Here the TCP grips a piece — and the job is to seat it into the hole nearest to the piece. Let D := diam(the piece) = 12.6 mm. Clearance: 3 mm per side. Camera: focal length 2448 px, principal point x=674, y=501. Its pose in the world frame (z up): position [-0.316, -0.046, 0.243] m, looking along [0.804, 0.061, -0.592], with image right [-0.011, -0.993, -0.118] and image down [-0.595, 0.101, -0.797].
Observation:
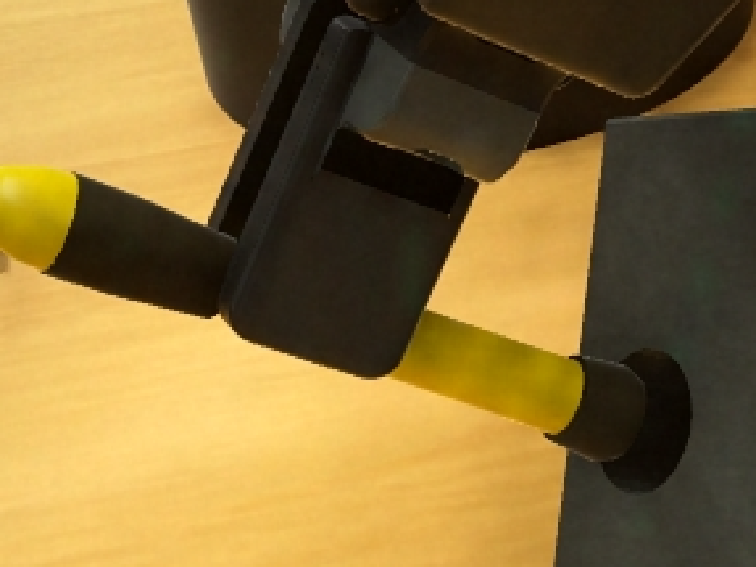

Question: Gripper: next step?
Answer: Tilt the piece's tail end 9° toward the bottom of the picture and 11° to the near side, pivoting on its leading end. Then guide it straight in.
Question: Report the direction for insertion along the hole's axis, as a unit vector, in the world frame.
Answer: [0.47, -0.69, -0.56]
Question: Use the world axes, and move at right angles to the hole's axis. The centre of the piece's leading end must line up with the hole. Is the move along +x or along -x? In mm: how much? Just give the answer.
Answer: 0 mm
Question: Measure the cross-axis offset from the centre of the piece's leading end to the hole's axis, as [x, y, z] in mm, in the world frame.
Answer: [-0.4, -0.3, 0.1]
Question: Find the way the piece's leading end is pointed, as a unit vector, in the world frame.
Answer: [0.23, -0.76, -0.61]
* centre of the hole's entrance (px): x=642, y=421
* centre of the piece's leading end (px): x=622, y=417
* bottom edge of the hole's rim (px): x=630, y=494
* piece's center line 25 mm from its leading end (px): x=450, y=358
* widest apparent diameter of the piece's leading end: 96 px
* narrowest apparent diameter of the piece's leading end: 46 px
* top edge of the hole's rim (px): x=653, y=348
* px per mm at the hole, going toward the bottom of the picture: 7.9
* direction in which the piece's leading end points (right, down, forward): [0.82, 0.27, 0.50]
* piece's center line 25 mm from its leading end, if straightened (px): x=463, y=393
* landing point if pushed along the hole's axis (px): x=639, y=420
